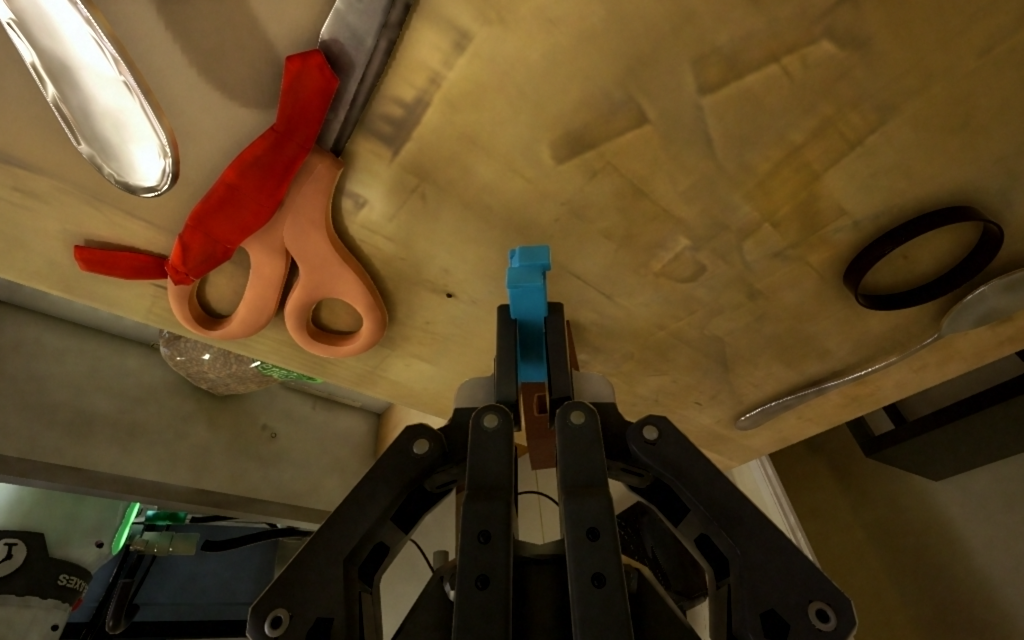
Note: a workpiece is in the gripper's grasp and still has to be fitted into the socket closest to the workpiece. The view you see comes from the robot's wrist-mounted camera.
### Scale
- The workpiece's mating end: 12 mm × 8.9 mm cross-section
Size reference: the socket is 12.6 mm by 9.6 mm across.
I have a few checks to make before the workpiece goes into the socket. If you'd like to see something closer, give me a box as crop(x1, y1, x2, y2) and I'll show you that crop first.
crop(430, 280, 630, 480)
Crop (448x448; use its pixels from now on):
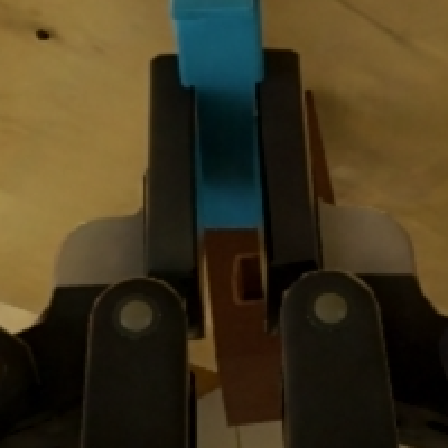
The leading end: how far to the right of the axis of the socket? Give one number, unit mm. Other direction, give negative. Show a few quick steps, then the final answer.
Leading end at (233, 208), socket at (268, 276)
Gap along the axis ≈ 27.6 mm
Pushed straight in, it lands at (244, 290)
Its miss has a component of 26.3 px to the left
Scale that way ≈ 5.22 px/mm
Offset = 26.3 / 5.22 = 5.0 mm
Answer: -5.0
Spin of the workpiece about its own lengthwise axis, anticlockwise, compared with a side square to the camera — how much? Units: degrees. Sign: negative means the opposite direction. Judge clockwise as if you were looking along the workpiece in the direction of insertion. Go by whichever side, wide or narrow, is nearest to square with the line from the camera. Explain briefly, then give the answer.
Across its leading end, its midline runs from (200, 209) to (267, 207)
Square to the camera, that would run from (200, 211) to (267, 206)
So it's rolled about 3° clockwise
Answer: -3
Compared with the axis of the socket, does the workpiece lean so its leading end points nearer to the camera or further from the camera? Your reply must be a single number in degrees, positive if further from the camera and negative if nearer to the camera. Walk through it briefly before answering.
If it were straight, the workpiece would be seen about 34° from end-on
It's seen about 36° from end-on
Its rear end leans 36 - 34 = 2° further from the camera, so its leading end points nearer to the camera
Answer: -2
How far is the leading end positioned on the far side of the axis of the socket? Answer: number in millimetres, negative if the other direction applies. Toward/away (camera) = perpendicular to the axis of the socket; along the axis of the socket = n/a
-2.6
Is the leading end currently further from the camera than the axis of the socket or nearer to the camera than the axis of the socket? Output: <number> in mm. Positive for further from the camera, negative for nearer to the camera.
-2.6
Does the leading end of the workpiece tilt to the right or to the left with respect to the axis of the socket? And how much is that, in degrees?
2 degrees left
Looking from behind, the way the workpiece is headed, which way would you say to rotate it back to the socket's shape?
Counterclockwise.
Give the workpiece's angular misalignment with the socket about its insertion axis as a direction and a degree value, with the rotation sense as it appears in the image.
clockwise 6 deg
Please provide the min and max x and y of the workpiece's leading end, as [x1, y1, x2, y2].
[200, 187, 267, 230]
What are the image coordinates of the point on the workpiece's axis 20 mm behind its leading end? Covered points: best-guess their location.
(227, 134)
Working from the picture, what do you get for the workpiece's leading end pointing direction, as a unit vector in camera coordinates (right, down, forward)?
[0.08, 0.67, 0.74]
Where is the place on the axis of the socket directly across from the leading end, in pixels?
(261, 193)
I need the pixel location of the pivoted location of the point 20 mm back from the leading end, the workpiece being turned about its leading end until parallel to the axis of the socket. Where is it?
(224, 136)
